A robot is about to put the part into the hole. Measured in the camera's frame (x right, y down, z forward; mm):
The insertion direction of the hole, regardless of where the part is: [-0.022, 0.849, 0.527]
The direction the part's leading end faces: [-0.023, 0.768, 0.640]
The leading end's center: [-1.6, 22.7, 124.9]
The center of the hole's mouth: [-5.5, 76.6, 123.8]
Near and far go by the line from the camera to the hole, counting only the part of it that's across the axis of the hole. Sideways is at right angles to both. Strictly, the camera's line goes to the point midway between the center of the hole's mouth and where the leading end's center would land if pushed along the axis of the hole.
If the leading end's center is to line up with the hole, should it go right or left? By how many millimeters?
3 mm left
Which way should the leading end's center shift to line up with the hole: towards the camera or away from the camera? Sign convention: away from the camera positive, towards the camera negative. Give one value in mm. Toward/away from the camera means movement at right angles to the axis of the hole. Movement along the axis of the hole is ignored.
-29
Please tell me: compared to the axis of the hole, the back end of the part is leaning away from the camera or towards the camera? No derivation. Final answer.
towards
